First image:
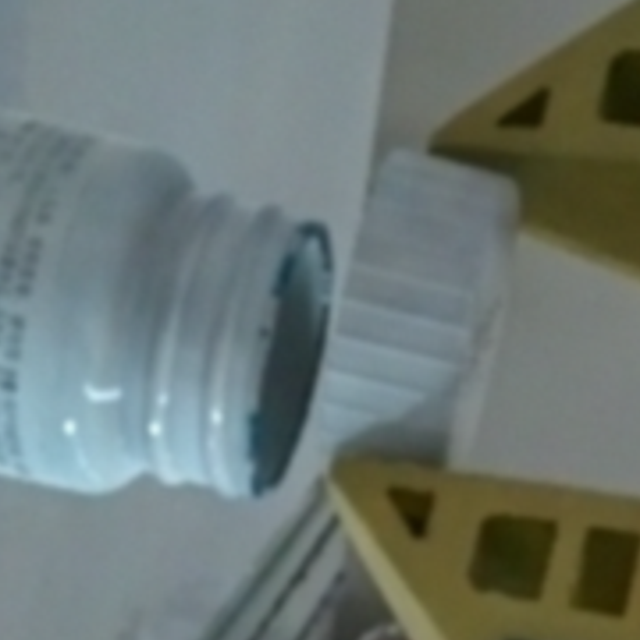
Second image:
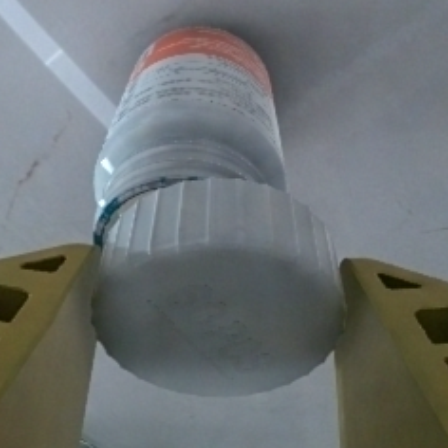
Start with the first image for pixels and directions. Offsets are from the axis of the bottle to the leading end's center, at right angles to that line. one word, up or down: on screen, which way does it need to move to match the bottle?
down
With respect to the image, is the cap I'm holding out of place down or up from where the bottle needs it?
up
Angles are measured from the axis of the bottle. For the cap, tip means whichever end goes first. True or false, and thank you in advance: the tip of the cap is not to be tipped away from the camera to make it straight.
False
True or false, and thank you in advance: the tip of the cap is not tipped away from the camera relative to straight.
True
